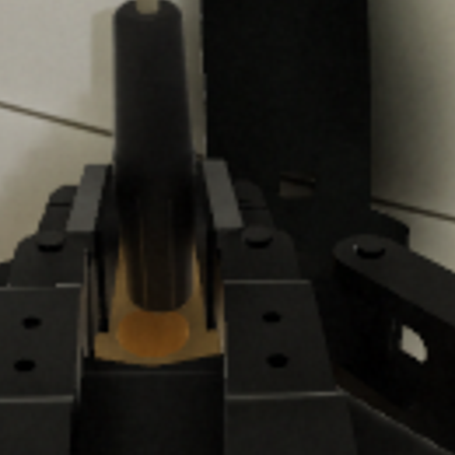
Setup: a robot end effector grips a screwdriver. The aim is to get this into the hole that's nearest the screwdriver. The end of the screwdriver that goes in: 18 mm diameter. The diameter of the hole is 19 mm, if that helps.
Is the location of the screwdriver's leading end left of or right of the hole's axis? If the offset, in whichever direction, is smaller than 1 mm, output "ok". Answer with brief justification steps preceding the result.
Leading end at (160, 293), hole at (153, 331)
Gap along the axis ≈ 7.9 mm
Pushed straight in, it lands at (160, 314)
Its miss has a component of 8.7 px right
Scale that way ≈ 3.8 px/mm
Offset = 8.7 / 3.8 = 2.3 mm
Answer: Right
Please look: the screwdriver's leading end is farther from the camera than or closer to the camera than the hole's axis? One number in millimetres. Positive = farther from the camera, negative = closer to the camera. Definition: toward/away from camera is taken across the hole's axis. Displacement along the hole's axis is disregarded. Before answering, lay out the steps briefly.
Leading end at (160, 293), hole at (153, 331)
Gap along the axis ≈ 7.9 mm
Pushed straight in, it lands at (160, 314)
Its miss has a component of 16.7 px farther from the camera
Scale that way ≈ 2.65 px/mm
Offset = 16.7 / 2.65 = 6.3 mm
Answer: +6.3
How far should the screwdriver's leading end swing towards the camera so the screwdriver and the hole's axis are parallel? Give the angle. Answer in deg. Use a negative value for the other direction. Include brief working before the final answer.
If it were straight, the screwdriver would be seen about 47° from end-on
It's seen about 39° from end-on
Its back end leans 47 - 39 = 8° closer to the camera, so its leading end points farther from the camera
Answer: +8
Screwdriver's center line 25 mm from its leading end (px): (156, 225)
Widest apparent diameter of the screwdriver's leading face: 62 px
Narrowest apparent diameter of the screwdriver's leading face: 47 px
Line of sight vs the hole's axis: 44°
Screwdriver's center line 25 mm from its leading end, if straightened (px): (156, 216)
